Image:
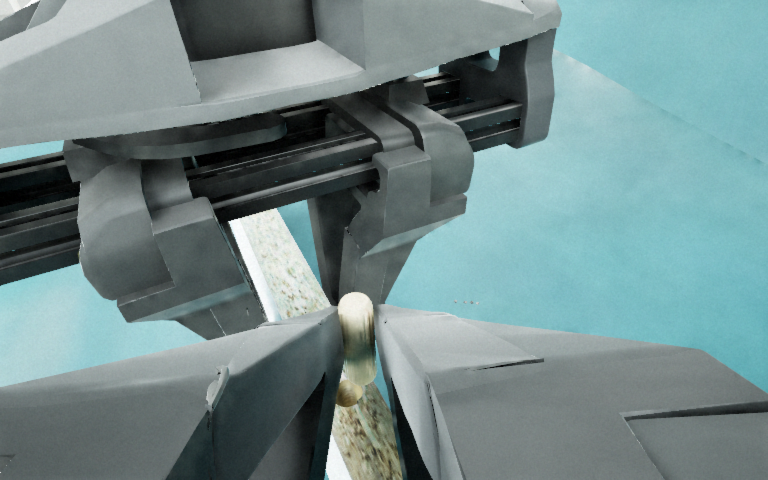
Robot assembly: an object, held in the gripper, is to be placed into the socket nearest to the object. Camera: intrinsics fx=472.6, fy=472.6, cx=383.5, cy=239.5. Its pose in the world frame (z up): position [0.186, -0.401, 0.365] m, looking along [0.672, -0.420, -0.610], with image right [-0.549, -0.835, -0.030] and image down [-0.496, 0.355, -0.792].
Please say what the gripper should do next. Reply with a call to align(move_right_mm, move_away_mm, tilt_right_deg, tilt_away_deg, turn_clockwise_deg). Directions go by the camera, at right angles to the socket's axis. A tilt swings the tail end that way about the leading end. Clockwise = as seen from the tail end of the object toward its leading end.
align(-4.0, 0.9, 0, -6, 0)
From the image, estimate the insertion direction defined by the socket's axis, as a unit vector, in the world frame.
[0.00, 0.00, -1.00]
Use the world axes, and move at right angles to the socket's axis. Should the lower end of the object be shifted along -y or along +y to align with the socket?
+y
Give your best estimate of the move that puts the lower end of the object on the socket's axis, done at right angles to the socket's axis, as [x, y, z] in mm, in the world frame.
[2.5, 3.3, 0.0]
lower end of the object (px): (361, 377)
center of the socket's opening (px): (347, 392)
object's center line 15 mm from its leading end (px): (357, 332)
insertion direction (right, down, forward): [0.03, 0.79, 0.61]
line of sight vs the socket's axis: 35°
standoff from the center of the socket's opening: 7.0 mm
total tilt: 6°
